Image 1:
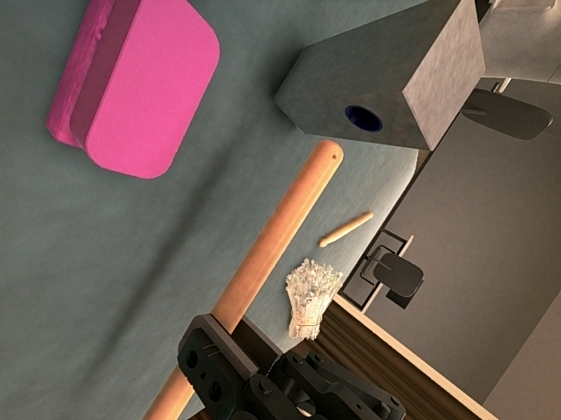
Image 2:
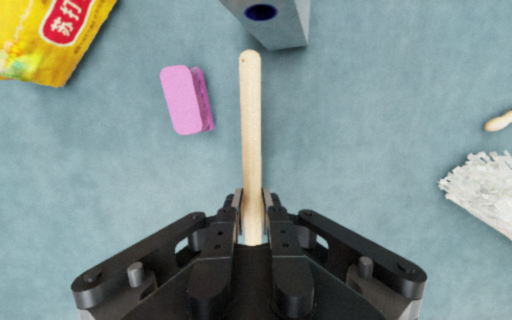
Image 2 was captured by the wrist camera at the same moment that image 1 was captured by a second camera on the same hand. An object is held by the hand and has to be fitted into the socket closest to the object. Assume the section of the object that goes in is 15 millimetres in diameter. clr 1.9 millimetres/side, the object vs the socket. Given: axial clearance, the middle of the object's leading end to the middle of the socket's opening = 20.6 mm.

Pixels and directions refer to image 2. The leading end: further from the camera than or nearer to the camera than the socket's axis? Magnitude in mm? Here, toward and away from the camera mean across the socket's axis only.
further, 2 mm

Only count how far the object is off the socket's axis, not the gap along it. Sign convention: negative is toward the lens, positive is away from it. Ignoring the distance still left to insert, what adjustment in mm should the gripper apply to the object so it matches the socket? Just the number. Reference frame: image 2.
-2

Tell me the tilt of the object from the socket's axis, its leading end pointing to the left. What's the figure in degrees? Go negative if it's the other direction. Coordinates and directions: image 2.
0

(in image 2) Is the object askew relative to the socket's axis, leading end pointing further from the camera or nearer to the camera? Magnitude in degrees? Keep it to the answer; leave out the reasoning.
0°

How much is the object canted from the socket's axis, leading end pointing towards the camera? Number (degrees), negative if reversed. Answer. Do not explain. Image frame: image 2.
0
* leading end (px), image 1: x=334, y=144
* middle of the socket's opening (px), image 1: x=363, y=119
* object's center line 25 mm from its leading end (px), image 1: x=307, y=186
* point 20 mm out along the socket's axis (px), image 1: x=342, y=151
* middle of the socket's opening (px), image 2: x=260, y=13
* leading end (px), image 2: x=249, y=50
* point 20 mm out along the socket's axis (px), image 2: x=261, y=48
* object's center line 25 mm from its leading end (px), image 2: x=250, y=89
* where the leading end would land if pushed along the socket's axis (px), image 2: x=248, y=15
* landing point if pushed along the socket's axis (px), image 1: x=356, y=108

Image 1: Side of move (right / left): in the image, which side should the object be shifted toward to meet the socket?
Right

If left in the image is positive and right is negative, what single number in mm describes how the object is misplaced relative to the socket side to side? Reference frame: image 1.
+5 mm

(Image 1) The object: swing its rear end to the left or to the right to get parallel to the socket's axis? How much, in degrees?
0°

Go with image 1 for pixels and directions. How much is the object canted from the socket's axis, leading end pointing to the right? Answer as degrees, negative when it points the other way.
0
